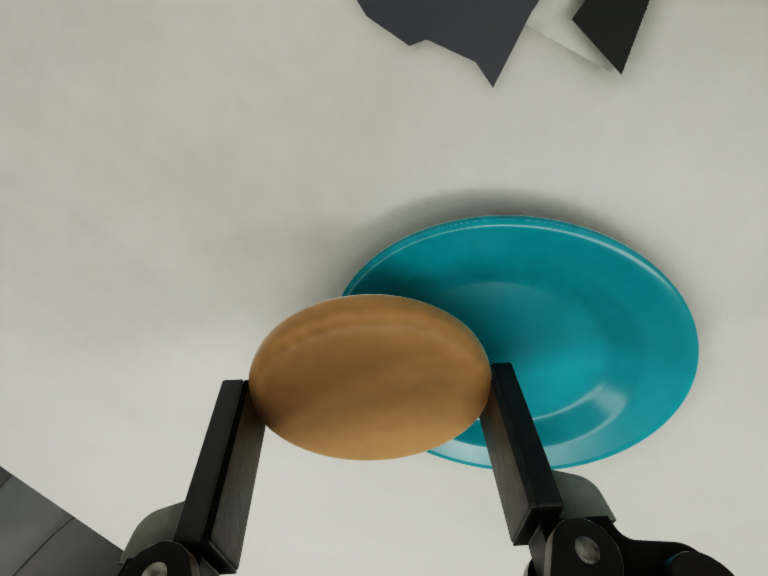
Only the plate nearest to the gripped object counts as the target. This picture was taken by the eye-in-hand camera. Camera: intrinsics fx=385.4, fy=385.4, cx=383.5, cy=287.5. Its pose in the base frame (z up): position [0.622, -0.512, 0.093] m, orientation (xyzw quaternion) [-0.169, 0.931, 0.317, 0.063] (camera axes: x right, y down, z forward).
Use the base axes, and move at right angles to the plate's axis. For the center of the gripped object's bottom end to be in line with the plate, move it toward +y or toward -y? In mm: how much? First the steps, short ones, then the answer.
Move to the right ≈ 35.0 mm, along [-0.97, -0.25, 0.00]
Move away from the viewer ≈ 0.6 mm, along [-0.25, 0.97, 0.00]
y: 35.0 × -0.25 + 0.6 × 0.97 = -8.2 mm
Answer: -y, 8.2 mm
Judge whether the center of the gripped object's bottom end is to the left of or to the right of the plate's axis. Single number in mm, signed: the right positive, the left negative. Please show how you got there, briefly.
Leading end at (371, 375), plate at (494, 375)
Gap along the axis ≈ 9.8 mm
Pushed straight in, it lands at (379, 351)
Its miss has a component of 117.2 px to the left
Scale that way ≈ 3.35 px/mm
Offset = 117.2 / 3.35 = 35.0 mm
Answer: -35.0
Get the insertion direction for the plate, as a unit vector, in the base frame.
[0.00, 0.00, -1.00]
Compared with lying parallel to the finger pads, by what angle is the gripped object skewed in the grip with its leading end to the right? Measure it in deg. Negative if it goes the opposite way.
1
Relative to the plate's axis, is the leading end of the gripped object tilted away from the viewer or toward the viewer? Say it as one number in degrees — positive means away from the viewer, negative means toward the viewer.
-3
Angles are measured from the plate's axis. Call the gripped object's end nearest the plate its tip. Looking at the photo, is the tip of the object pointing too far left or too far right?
It's pointing too far left.
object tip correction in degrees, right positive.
15
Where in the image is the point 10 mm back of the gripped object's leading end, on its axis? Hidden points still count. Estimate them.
(371, 405)
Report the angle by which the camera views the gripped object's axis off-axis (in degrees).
52 degrees
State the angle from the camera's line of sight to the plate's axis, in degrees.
47 degrees
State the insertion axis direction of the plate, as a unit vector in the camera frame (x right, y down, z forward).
[0.22, -0.57, 0.79]
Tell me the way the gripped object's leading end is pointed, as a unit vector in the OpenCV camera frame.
[-0.03, -0.63, 0.77]
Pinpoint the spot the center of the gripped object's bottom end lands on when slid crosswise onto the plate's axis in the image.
(494, 401)
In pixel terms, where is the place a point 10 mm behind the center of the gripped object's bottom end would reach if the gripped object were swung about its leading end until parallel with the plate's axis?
(362, 403)
